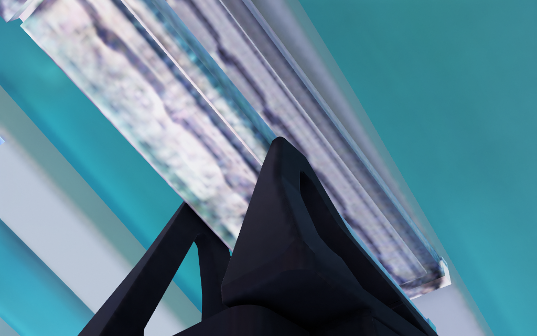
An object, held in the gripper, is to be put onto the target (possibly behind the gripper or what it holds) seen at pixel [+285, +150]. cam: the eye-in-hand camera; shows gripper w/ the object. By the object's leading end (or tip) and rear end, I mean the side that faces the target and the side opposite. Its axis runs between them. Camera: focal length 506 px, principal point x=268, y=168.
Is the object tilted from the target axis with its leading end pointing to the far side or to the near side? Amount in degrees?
Far side, 1.3°
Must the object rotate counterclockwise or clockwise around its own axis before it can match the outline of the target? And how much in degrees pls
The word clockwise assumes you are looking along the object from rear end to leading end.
Clockwise, 1.3°
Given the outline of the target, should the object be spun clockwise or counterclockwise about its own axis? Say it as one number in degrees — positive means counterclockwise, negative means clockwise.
-1.3
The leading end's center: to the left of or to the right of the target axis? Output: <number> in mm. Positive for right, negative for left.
-9
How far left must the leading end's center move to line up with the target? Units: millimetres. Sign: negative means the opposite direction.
-9
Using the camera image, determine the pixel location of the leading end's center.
x=249, y=180
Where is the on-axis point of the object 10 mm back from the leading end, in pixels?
x=243, y=194
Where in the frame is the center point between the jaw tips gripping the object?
x=244, y=176
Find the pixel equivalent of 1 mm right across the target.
2.5
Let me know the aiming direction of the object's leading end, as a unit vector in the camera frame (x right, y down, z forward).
[0.17, -0.48, 0.86]
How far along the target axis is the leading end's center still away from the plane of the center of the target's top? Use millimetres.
29 mm
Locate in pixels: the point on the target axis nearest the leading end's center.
x=274, y=188
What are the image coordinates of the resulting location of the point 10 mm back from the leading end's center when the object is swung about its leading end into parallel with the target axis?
x=243, y=195
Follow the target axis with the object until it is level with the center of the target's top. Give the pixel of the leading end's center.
x=263, y=142
